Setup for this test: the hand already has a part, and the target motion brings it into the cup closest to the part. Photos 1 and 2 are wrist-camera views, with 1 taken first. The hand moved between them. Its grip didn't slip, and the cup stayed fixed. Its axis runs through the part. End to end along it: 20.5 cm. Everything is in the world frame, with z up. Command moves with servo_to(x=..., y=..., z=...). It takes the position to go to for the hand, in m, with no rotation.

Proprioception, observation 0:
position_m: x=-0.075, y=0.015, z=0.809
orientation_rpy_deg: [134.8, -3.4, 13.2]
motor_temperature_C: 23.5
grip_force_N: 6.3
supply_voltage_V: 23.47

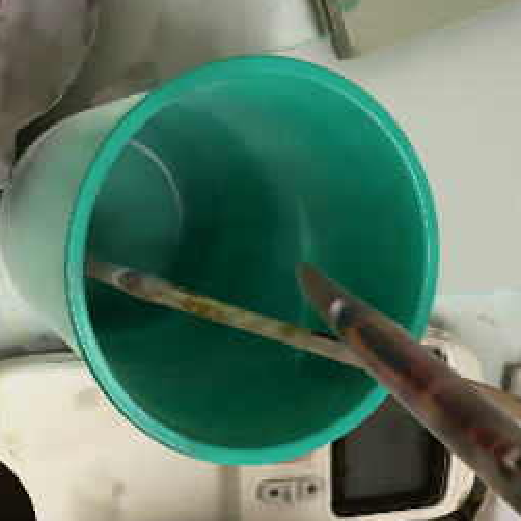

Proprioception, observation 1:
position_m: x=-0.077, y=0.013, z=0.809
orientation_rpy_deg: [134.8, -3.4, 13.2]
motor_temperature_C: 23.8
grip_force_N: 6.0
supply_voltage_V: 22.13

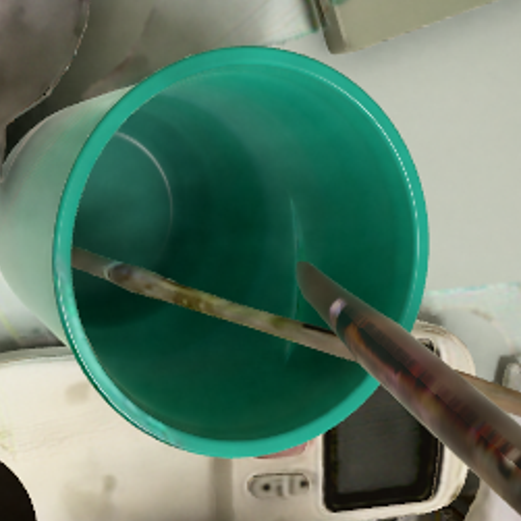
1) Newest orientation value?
[134.8, -3.4, 13.2]

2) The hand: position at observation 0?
x=-0.075, y=0.015, z=0.809

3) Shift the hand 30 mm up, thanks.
servo_to(x=-0.077, y=0.013, z=0.839)
